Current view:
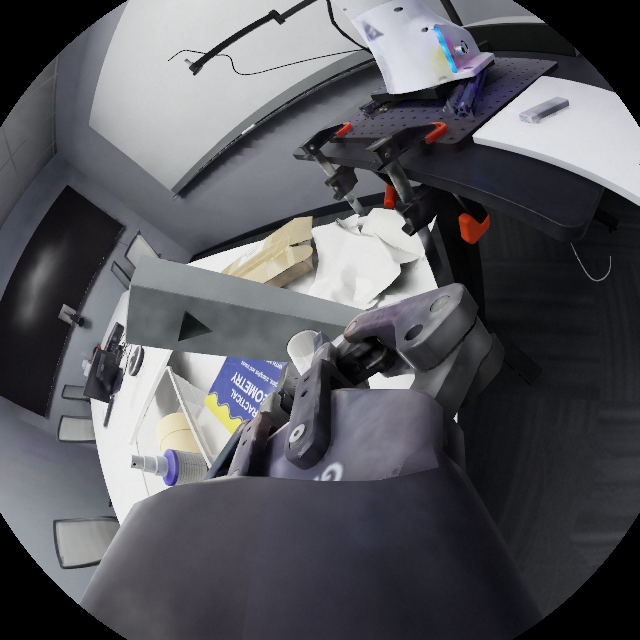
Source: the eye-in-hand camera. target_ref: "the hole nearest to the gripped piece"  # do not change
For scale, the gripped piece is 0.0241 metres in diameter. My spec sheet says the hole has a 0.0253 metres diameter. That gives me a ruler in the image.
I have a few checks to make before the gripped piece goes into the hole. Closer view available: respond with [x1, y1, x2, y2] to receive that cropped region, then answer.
[260, 290, 360, 390]
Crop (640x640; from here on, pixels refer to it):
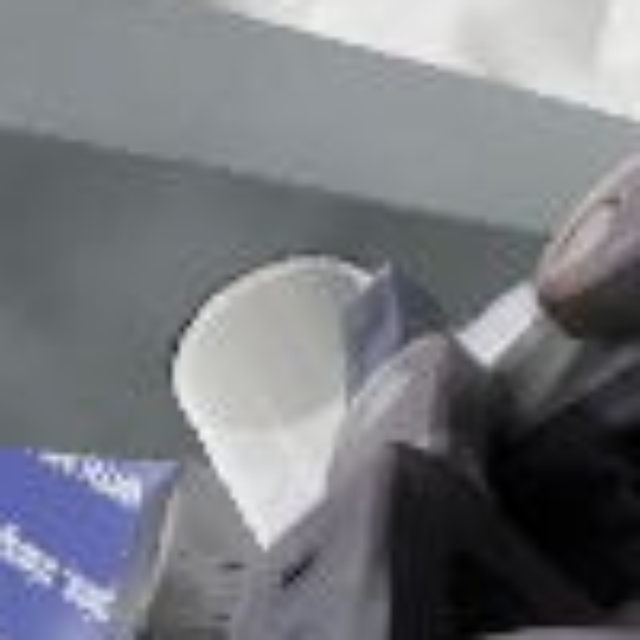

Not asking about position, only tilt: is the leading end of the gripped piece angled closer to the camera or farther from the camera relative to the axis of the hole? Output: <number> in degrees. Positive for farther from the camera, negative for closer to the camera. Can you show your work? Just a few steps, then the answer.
If it were straight, the gripped piece would be seen about 49° from end-on
It's seen about 45° from end-on
Its tail end leans 49 - 45 = 4° closer to the camera, so its leading end points farther from the camera
So: 4

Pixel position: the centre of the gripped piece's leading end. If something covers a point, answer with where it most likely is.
[284, 350]

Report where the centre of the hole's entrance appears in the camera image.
[280, 345]

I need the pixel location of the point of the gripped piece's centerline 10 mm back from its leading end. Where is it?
[319, 412]

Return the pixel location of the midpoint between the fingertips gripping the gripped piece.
[338, 448]

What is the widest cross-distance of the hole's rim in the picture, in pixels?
236

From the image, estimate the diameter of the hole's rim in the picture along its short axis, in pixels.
155

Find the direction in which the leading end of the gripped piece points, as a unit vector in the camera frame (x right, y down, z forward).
[-0.40, -0.55, 0.74]

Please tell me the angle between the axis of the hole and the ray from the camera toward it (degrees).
49

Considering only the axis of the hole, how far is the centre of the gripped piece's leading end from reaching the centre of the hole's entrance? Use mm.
2.9 mm

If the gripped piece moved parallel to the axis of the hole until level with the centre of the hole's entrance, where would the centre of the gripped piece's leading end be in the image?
[273, 332]
